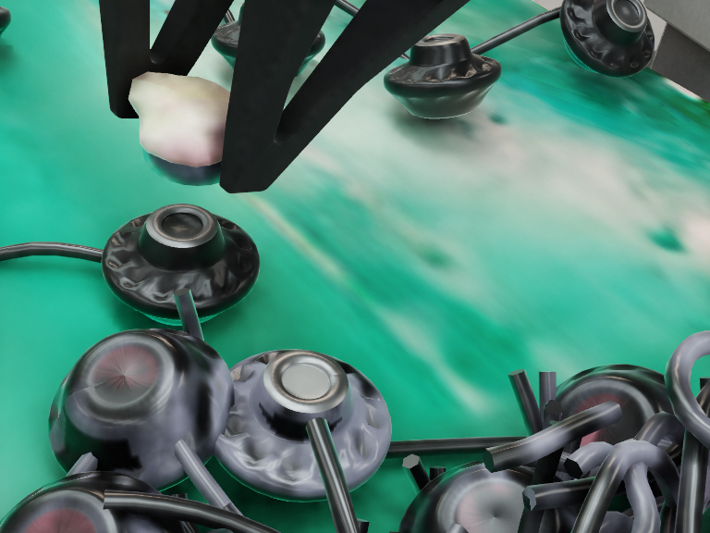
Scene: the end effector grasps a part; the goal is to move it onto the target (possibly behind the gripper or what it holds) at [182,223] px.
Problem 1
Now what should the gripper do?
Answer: Tilt the part's rear end 5° further from the camera, pivoting on its leading end. Move the part 2.9 mm to the left and 2.8 mm nearer to the camera. Then slide it straight on.
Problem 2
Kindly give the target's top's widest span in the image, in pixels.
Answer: 74 px
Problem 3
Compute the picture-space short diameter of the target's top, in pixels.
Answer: 45 px
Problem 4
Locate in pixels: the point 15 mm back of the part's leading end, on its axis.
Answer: x=196, y=101
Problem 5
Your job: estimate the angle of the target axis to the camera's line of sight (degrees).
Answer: 52°
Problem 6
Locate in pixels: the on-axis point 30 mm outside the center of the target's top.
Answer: x=183, y=122
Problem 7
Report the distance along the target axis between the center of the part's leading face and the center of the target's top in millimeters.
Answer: 19.8 mm
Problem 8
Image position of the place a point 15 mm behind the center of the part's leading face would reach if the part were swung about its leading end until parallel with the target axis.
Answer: x=196, y=98
